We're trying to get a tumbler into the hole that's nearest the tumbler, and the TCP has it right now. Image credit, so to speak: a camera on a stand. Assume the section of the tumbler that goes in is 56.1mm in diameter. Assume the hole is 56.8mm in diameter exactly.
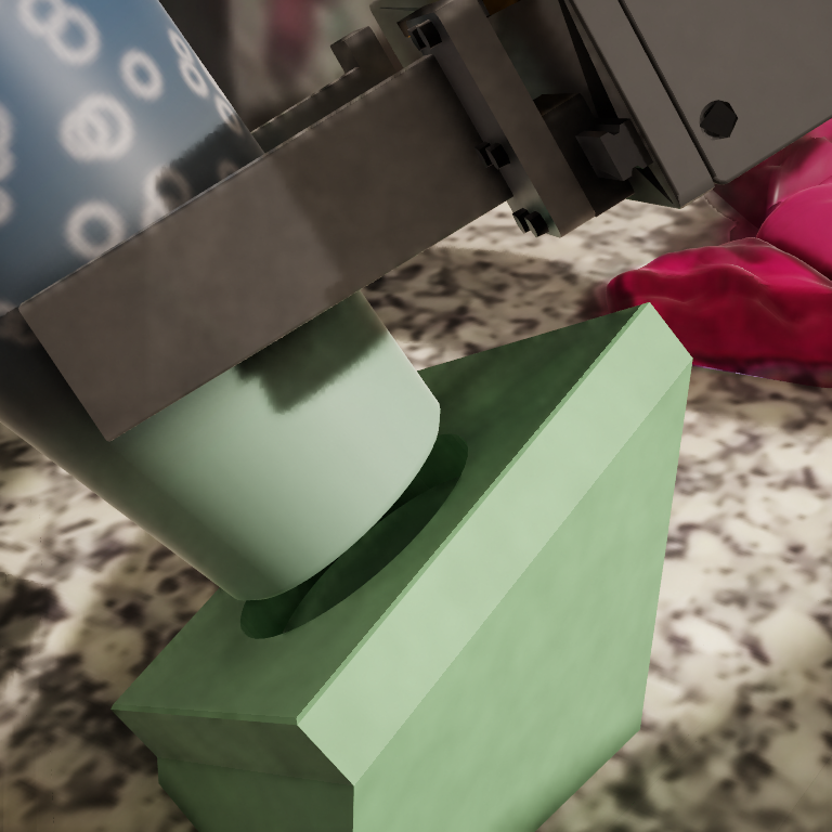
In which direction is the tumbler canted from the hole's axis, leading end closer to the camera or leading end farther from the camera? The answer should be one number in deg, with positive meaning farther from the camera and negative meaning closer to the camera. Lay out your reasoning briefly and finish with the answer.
If it were straight, the tumbler would be seen about 74° from end-on
It's seen about 74° from end-on
Its tail end leans 74 - 74 = 0°
=> 0
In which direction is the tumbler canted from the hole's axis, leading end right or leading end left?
right
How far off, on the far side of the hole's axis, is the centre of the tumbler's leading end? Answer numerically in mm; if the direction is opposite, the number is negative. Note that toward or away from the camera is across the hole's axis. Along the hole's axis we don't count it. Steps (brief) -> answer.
Leading end at [340, 502], hole at [352, 532]
Gap along the axis ≈ 7.1 mm
Pushed straight in, it lands at [363, 529]
Its miss has a component of 4.3 px closer to the camera
Scale that way ≈ 1.52 px/mm
Offset = 4.3 / 1.52 = 2.8 mm
=> -2.8
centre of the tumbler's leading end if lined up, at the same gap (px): [329, 506]
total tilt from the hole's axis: 3°
